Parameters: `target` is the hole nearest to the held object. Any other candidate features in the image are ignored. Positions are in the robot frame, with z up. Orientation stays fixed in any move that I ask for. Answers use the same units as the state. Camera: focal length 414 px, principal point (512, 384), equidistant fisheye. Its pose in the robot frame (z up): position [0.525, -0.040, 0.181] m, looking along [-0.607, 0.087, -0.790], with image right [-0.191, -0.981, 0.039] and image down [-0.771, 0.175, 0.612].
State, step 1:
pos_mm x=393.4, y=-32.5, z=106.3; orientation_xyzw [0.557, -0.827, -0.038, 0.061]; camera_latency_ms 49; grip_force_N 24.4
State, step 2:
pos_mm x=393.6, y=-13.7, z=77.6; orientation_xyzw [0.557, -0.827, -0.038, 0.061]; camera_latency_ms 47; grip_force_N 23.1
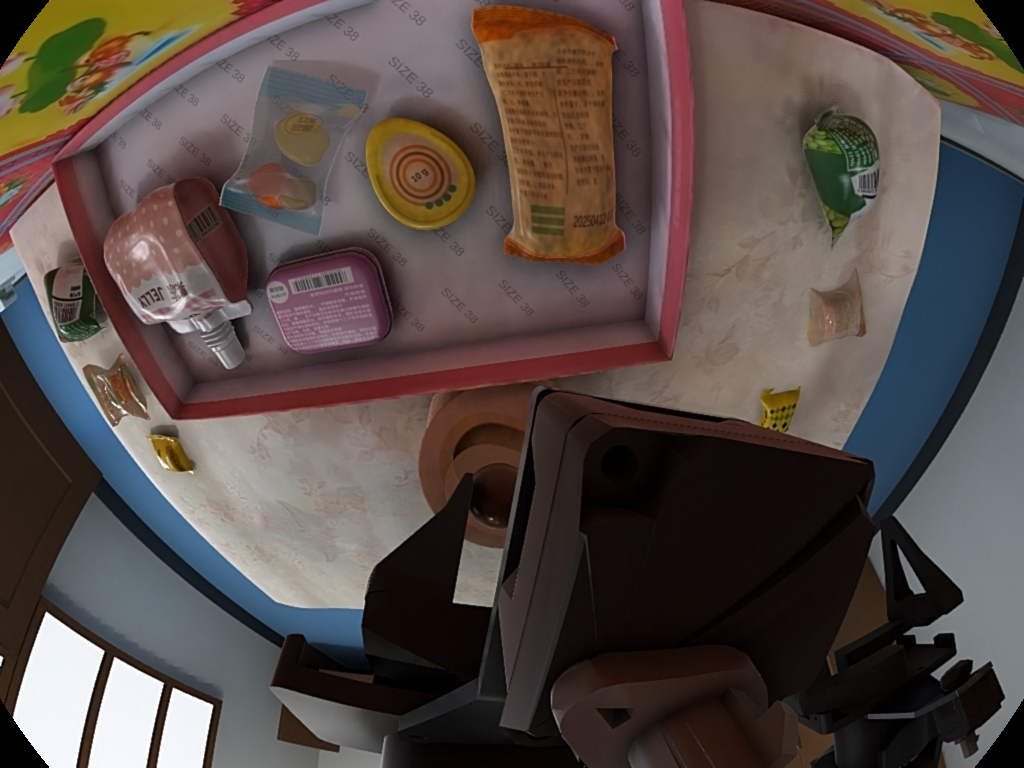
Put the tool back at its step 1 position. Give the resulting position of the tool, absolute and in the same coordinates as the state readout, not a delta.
x=393.4, y=-32.5, z=106.3

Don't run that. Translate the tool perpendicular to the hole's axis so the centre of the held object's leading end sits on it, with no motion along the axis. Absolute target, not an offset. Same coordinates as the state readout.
x=397.1, y=-17.6, z=74.0

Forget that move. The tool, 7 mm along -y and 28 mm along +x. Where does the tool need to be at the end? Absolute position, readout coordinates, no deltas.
x=421.6, y=-20.7, z=77.6
